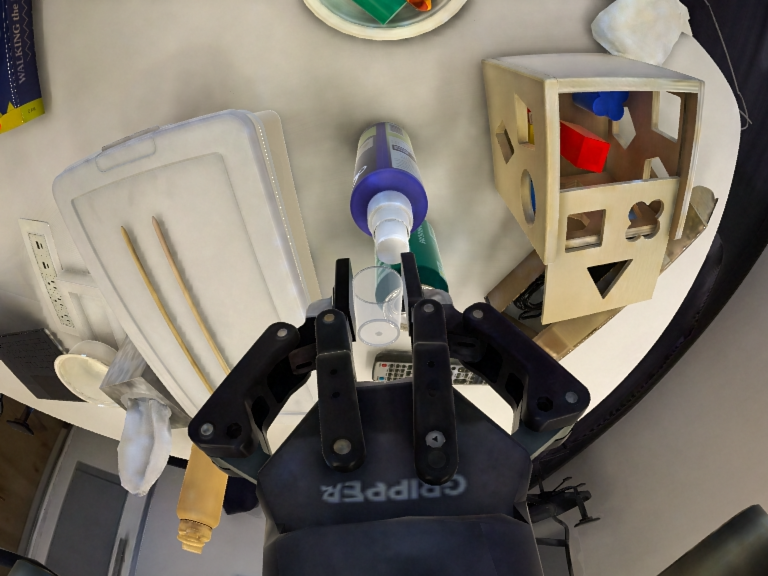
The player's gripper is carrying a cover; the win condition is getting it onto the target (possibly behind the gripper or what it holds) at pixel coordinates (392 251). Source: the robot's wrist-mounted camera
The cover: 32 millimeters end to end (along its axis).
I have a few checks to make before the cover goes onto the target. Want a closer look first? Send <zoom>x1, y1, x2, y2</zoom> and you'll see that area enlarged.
<zoom>300, 200, 450, 350</zoom>
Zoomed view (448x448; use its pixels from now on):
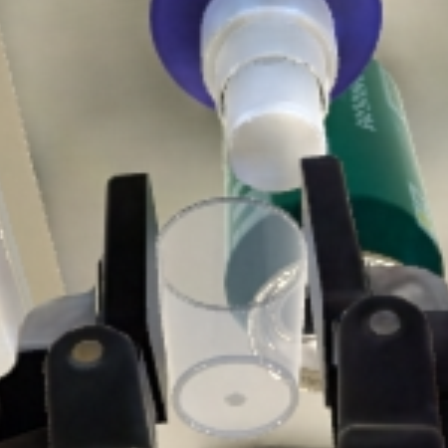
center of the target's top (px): x=276, y=153
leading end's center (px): x=230, y=254
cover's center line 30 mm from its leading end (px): x=235, y=393
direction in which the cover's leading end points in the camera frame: [-0.04, -0.68, 0.73]
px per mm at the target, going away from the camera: 4.8
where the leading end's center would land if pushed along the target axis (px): x=229, y=194
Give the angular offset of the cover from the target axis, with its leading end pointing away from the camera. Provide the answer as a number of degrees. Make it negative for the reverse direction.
-4
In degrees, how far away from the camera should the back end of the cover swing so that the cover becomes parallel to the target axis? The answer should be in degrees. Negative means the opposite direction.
-4
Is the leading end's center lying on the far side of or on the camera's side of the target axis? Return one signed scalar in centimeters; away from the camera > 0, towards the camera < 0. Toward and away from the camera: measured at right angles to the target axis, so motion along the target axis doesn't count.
0.82
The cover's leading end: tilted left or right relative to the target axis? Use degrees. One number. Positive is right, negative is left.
-1
